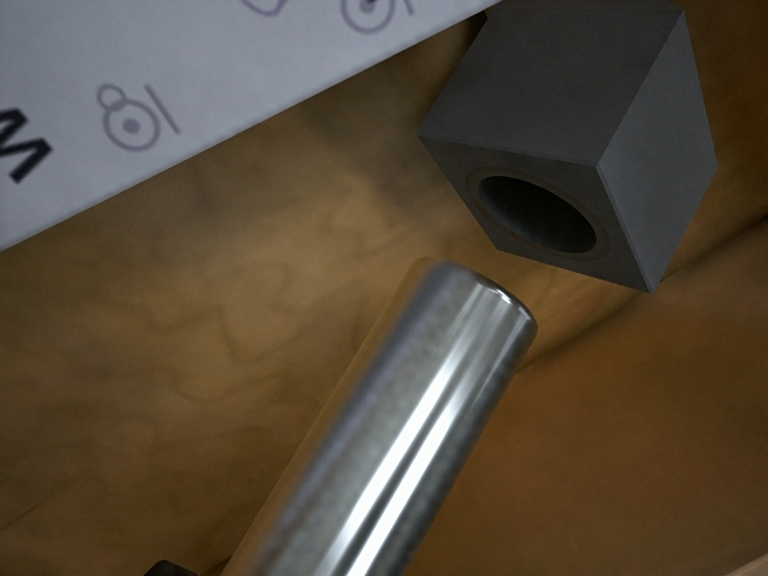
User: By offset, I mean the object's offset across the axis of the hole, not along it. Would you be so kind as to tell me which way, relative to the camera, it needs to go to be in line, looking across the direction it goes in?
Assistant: Away from the camera
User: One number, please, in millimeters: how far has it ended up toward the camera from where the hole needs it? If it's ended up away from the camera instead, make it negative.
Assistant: +11.5 mm
